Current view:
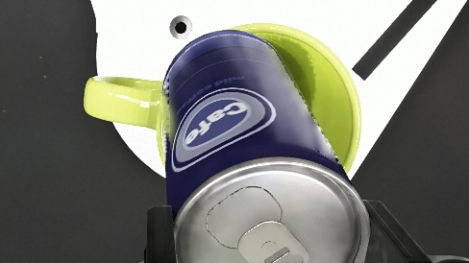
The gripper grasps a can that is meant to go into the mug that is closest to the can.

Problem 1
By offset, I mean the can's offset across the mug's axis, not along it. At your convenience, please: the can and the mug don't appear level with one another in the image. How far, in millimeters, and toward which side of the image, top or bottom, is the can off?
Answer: Toward the top, 16.1 mm
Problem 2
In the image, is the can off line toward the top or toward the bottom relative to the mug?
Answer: Toward the top
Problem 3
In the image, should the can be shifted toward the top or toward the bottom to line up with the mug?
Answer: Toward the bottom
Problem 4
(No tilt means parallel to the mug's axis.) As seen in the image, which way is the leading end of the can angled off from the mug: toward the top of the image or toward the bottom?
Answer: top
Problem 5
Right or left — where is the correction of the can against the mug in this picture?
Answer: Right
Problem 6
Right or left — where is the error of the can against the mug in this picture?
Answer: Left
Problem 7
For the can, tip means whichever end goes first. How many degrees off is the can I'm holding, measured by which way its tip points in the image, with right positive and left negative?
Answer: -3°
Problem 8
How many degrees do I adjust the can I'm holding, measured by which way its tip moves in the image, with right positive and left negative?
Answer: 3°
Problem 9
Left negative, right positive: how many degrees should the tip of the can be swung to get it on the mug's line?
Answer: 3°
